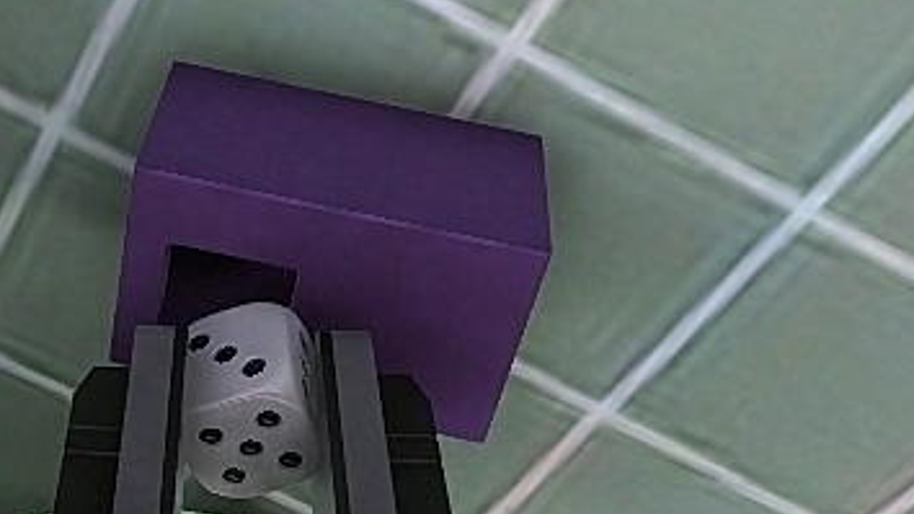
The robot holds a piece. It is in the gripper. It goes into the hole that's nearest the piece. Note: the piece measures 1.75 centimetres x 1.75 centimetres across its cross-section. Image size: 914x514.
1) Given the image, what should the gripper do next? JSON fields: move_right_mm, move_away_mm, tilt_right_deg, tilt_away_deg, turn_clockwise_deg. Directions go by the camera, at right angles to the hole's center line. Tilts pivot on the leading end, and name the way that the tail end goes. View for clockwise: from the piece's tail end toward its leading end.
{"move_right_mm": -4.7, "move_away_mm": -4.5, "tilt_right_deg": -8, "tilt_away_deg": 1, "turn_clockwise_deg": 31}

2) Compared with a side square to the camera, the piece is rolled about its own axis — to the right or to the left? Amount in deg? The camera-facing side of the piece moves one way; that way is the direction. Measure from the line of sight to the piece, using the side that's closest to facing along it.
left, 21°

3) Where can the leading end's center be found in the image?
[249, 352]

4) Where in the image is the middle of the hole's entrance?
[223, 308]

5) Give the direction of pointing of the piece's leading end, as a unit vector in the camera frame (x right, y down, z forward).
[0.01, -0.54, 0.84]

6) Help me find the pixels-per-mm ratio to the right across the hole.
7.4

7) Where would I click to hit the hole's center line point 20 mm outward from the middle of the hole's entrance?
[198, 413]

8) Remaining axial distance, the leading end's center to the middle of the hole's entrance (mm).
2 mm

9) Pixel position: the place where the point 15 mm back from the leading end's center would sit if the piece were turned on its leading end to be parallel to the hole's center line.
[233, 432]

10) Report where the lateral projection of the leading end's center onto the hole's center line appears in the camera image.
[220, 319]

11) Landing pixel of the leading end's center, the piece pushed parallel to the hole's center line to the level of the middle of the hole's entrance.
[252, 340]

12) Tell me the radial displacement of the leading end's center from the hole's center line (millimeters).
7 mm
